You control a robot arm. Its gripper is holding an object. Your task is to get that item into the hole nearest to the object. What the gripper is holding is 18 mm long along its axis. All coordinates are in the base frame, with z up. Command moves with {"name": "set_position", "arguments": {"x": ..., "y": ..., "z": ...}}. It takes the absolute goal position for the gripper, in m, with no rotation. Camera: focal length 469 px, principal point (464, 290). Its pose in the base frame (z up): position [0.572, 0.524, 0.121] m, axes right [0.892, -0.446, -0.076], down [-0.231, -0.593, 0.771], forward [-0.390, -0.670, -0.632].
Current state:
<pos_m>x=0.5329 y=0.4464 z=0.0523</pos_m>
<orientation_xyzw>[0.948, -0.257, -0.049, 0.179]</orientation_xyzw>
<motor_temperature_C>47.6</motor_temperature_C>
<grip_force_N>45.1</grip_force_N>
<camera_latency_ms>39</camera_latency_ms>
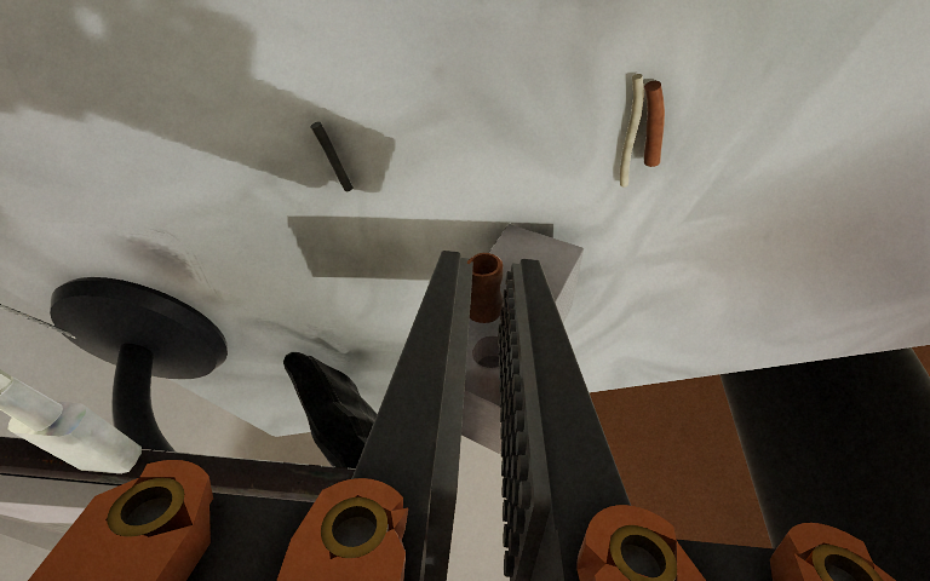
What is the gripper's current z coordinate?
0.0523 m

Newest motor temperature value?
47.6 C
